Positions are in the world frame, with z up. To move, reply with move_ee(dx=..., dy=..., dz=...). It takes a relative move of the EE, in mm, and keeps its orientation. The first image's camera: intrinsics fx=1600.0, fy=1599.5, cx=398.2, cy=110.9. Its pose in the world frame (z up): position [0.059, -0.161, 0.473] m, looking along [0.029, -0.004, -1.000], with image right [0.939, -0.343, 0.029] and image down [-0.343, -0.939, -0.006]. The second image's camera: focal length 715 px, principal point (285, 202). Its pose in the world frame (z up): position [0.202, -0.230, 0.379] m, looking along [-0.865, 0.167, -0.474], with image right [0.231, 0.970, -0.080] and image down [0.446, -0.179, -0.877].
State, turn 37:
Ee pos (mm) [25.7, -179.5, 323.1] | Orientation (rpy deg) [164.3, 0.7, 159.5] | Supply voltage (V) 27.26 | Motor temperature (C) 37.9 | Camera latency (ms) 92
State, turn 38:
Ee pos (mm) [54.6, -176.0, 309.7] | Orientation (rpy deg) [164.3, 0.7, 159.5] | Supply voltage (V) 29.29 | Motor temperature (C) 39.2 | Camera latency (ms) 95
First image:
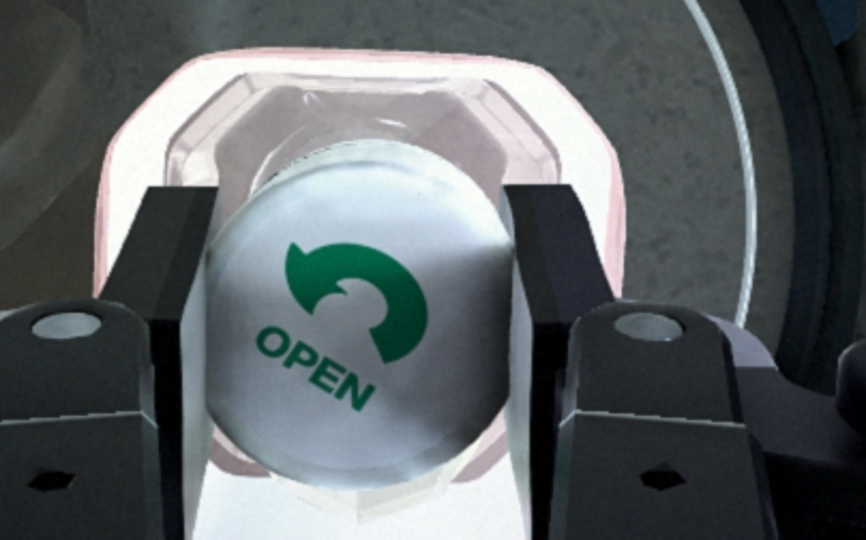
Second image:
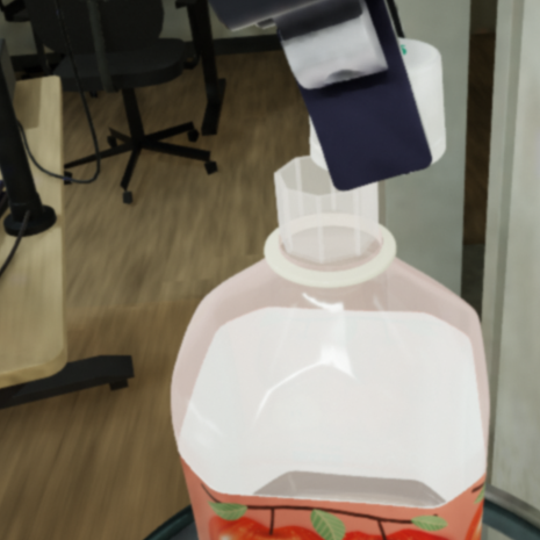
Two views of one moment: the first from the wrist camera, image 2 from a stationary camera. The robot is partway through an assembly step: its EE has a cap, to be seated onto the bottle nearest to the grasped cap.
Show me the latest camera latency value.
95 ms

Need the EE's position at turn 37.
[25.7, -179.5, 323.1]

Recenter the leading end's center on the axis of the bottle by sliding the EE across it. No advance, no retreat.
move_ee(dx=-4.5, dy=-11.9, dz=0.0)
